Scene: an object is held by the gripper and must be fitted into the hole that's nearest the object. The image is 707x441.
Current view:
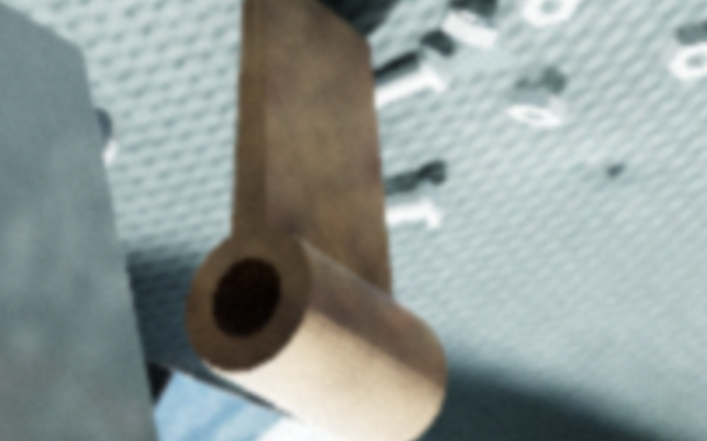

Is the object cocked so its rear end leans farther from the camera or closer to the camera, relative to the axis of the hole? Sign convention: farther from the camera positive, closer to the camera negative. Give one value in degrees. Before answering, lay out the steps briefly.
If it were straight, the object would be seen about 54° from end-on
It's seen about 51° from end-on
Its rear end leans 54 - 51 = 3° closer to the camera, so its leading end points farther from the camera
Answer: -3

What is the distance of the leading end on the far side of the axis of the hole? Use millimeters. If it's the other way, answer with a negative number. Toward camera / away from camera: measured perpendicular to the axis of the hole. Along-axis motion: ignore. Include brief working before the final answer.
Leading end at (104, 145), hole at (245, 296)
Gap along the axis ≈ 21.8 mm
Pushed straight in, it lands at (222, 220)
Its miss has a component of 59.0 px farther from the camera
Scale that way ≈ 5.84 px/mm
Offset = 59.0 / 5.84 = 10.1 mm
Answer: 10.1

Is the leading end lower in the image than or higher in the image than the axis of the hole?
Higher

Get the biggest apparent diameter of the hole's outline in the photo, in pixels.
85 px

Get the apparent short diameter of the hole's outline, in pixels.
63 px

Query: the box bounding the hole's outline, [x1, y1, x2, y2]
[212, 257, 280, 338]

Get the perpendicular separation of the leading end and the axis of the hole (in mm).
12.1 mm
